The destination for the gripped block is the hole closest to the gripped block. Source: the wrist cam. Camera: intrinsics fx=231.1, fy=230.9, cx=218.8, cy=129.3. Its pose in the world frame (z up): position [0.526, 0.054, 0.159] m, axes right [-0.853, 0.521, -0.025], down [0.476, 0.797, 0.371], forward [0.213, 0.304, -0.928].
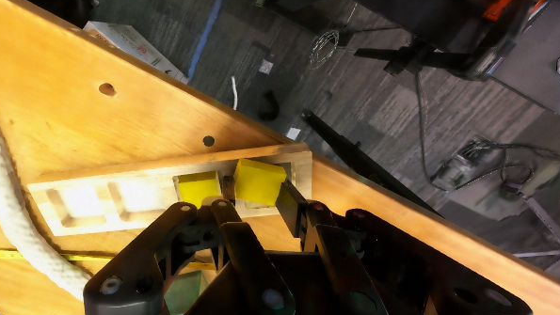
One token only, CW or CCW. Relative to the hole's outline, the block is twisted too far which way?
CW
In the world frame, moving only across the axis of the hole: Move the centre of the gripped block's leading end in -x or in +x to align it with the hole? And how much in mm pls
4.0 mm -x
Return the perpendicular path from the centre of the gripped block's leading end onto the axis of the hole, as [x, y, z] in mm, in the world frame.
[-4.0, 14.0, 0.0]
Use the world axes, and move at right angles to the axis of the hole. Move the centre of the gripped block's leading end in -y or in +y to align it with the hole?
+y
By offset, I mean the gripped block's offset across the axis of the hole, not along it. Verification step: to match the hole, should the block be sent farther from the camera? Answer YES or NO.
YES
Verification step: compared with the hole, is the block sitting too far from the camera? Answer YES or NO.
NO
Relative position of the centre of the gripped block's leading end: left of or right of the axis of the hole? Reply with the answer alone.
left
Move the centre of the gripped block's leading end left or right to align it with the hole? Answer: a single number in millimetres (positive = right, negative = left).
7.6
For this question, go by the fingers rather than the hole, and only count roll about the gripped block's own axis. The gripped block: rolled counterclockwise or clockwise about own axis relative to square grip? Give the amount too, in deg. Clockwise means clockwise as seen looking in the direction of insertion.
11° clockwise
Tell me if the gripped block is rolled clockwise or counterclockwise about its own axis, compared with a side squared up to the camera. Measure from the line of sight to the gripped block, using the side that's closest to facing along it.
clockwise
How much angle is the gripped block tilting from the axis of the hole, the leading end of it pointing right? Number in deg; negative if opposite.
-2
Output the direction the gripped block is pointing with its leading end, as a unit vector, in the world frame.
[0.04, 0.01, -1.00]
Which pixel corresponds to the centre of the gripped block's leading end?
[255, 177]
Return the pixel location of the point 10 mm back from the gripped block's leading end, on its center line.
[257, 185]
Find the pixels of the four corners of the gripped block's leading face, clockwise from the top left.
[238, 157], [283, 166], [271, 197], [229, 188]
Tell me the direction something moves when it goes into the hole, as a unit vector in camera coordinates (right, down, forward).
[0.03, -0.37, 0.93]
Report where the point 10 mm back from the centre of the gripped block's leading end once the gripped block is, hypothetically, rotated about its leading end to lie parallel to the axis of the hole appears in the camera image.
[257, 186]
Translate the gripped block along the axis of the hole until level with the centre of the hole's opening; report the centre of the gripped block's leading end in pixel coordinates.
[255, 175]
